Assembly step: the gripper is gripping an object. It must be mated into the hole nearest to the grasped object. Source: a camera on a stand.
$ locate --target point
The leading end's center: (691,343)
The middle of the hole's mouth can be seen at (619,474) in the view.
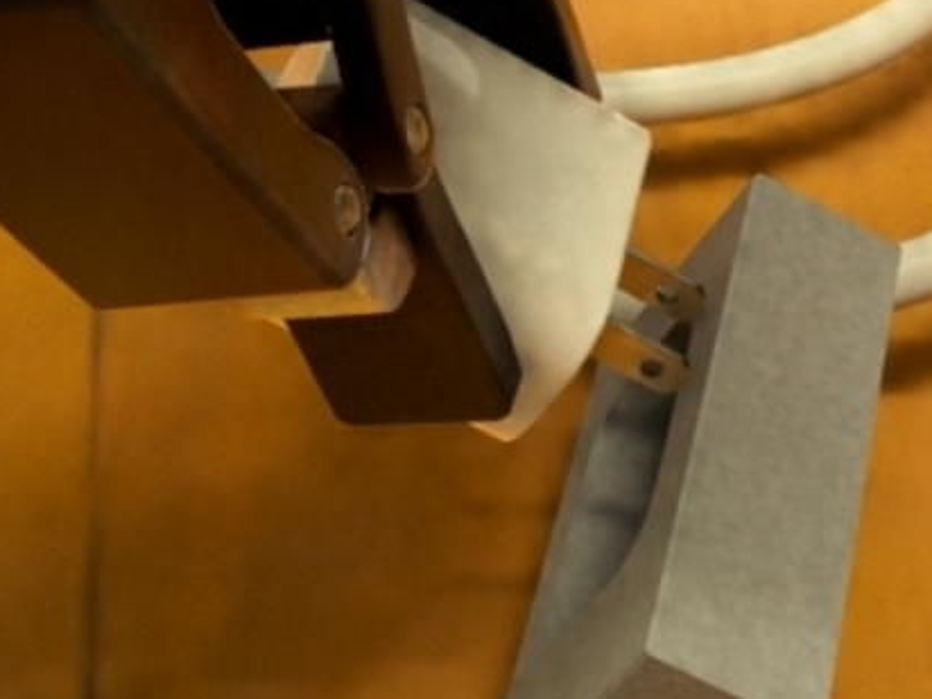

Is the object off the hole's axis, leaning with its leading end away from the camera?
yes
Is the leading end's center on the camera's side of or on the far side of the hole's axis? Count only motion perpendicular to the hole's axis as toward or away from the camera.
camera's side
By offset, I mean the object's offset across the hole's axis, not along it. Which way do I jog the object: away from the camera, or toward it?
away
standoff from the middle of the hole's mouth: 0.2 mm
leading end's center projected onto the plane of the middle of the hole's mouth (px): (692,344)
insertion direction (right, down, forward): [0.87, 0.45, 0.21]
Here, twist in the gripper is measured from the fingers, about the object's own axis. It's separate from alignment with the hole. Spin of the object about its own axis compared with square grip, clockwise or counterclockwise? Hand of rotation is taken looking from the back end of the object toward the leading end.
counterclockwise
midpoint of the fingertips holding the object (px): (488,268)
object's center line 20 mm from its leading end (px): (552,268)
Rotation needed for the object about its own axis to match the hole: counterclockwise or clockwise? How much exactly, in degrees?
1 deg clockwise
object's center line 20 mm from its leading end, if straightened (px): (549,271)
